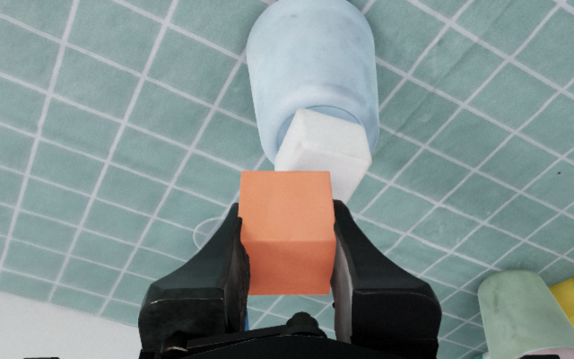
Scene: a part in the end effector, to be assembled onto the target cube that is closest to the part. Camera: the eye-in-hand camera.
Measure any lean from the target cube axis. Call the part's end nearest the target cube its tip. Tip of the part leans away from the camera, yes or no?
No
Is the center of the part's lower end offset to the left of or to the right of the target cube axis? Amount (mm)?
left, 17 mm
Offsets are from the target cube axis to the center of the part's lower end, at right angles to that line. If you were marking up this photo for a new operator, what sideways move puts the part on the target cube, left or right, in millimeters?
Right, 17 mm
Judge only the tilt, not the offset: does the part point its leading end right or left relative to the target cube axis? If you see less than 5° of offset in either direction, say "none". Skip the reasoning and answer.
none
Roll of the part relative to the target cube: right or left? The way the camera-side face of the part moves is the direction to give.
left
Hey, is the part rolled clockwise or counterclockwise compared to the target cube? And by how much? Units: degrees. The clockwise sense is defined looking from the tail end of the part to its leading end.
counterclockwise, 19°
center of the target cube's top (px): (322, 181)
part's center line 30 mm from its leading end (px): (286, 258)
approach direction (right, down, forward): [-0.02, -0.68, 0.73]
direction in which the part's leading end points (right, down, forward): [-0.01, -0.71, 0.71]
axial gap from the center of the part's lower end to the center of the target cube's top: 11 mm
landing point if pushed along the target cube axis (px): (284, 182)
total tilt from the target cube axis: 2°
